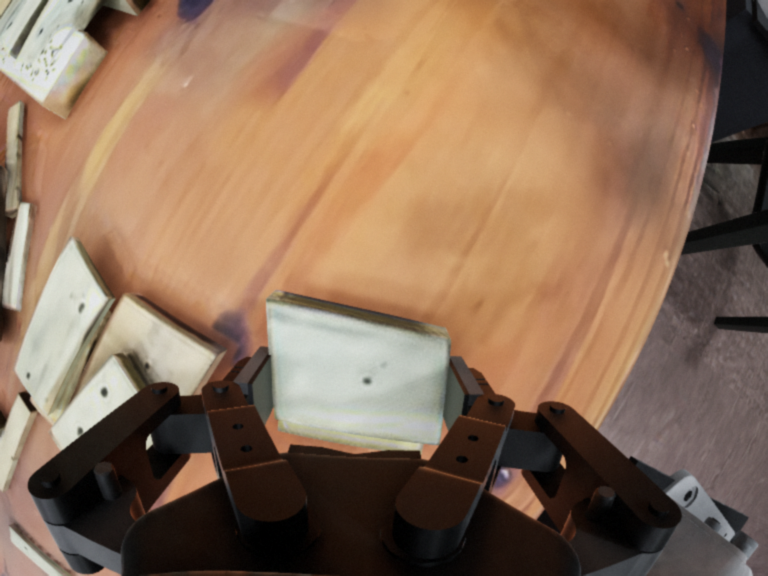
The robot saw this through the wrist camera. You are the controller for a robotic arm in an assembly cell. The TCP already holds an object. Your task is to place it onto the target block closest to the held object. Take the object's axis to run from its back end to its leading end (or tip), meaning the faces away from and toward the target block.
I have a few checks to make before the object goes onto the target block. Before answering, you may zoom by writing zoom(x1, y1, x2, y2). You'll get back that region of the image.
zoom(190, 190, 540, 540)
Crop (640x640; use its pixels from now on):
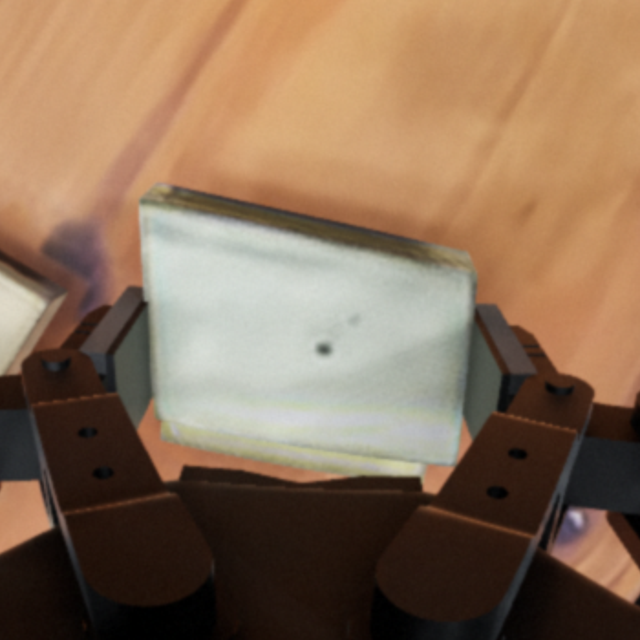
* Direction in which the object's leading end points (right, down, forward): [-0.04, -0.15, 0.99]
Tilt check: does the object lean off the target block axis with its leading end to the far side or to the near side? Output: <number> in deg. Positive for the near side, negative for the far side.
7
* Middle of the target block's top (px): (303, 393)
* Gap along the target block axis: 7.1 mm
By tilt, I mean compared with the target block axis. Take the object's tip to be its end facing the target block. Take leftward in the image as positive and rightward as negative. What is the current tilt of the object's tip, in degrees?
2°
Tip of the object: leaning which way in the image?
Left
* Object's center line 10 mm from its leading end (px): (308, 336)
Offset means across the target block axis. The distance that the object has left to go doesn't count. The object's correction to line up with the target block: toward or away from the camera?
Away
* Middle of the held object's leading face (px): (309, 319)
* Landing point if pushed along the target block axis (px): (310, 312)
